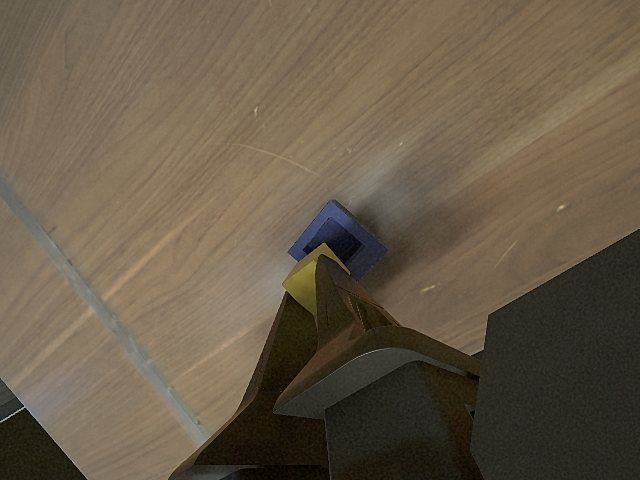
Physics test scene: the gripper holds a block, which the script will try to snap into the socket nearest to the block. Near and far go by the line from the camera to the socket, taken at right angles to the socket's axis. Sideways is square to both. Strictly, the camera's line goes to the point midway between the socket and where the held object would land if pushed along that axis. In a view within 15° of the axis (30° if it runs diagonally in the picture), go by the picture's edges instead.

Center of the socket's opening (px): (332, 248)
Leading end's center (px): (322, 268)
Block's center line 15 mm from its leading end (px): (316, 280)
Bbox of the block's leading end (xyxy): [295, 241, 351, 291]
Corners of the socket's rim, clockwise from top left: (330, 215), (365, 246), (335, 278), (301, 249)
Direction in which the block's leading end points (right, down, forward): [0.23, -0.35, 0.91]
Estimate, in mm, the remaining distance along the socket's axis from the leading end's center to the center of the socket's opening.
Hard to tell from nearly end-on: about 0 to 13 mm. A side view would settle it.
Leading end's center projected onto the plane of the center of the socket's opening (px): (323, 266)
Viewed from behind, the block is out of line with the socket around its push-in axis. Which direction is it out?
Clockwise
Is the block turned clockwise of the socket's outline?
Yes.
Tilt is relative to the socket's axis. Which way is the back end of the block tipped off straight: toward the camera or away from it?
The back end is tipped away from the camera.
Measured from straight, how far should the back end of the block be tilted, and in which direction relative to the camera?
10°, toward the camera
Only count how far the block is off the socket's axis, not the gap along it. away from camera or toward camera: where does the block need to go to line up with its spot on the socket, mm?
toward camera, 13.4 mm
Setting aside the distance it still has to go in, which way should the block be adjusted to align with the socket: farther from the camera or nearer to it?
Nearer
